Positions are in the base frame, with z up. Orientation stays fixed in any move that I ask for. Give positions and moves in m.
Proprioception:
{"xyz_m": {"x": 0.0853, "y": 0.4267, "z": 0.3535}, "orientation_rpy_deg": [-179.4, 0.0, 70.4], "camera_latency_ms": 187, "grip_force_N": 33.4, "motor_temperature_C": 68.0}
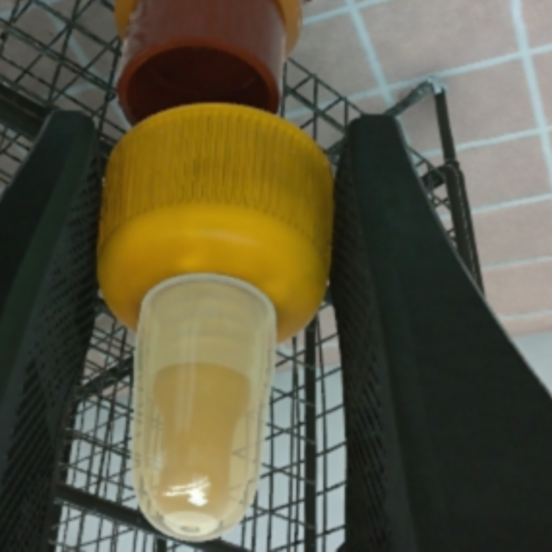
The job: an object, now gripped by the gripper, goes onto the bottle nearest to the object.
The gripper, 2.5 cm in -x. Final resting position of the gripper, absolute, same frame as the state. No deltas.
{"x": 0.0603, "y": 0.4267, "z": 0.3535}
